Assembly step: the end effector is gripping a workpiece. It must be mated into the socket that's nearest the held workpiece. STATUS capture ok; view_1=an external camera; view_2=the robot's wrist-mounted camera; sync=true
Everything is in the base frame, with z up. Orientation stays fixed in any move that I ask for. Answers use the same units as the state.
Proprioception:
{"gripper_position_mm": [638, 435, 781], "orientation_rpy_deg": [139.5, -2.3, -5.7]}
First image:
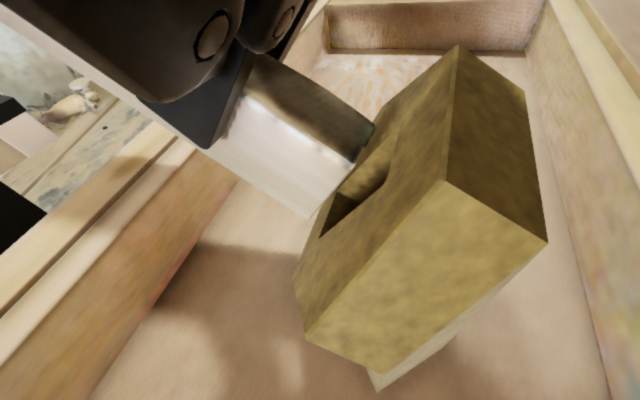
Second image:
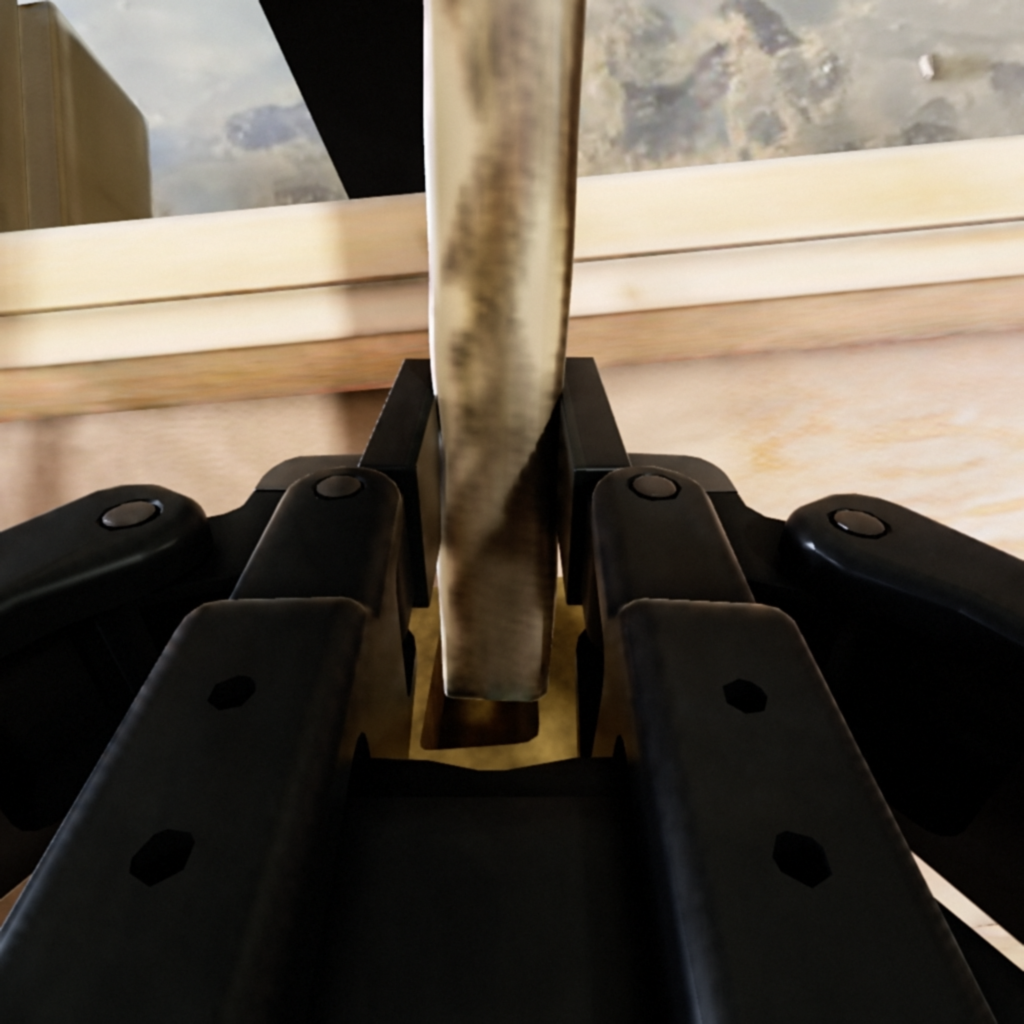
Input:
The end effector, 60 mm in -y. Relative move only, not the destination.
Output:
[0, -60, 0]
